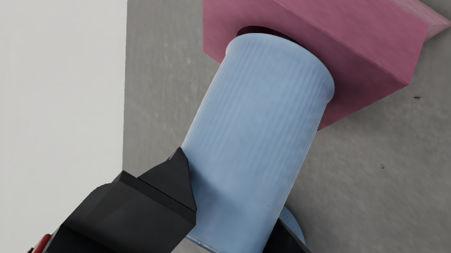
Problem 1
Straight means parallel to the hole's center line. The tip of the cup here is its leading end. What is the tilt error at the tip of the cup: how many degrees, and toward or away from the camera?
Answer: 8° away from the camera

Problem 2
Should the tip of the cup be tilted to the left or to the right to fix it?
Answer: The tip should be tilted to the right.

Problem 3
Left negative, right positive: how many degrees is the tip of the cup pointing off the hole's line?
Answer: -8°

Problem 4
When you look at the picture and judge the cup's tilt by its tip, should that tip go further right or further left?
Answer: The tip should go further right.

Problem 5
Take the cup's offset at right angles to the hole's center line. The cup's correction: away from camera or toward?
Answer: Away from the camera.

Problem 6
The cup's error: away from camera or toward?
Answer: Toward the camera.

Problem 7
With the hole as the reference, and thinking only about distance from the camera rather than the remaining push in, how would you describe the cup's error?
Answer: Closer to the camera than the target
